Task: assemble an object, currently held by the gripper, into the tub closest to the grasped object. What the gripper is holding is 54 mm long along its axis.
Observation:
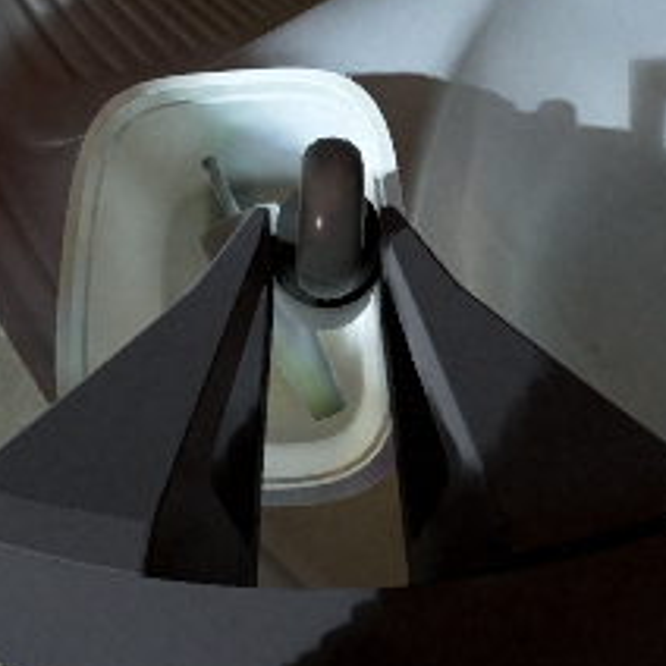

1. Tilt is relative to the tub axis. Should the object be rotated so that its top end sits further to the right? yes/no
no

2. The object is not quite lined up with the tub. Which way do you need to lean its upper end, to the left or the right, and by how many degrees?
To the left, 4°
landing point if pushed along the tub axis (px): (323, 285)

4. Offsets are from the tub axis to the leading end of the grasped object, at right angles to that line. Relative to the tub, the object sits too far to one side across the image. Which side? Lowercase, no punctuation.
right

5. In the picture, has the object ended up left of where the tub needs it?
No
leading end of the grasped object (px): (323, 282)
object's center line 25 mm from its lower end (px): (326, 245)

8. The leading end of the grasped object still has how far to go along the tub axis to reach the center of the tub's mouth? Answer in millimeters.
Can't tell exactly from this far: probably 0 to 10 mm. A closer look would settle it.
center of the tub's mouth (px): (224, 269)

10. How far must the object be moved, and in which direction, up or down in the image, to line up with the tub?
3.4 mm up

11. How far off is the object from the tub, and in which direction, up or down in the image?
3.4 mm down

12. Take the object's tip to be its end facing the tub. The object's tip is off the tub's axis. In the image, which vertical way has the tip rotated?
Down

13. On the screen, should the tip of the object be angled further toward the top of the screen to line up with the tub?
Yes
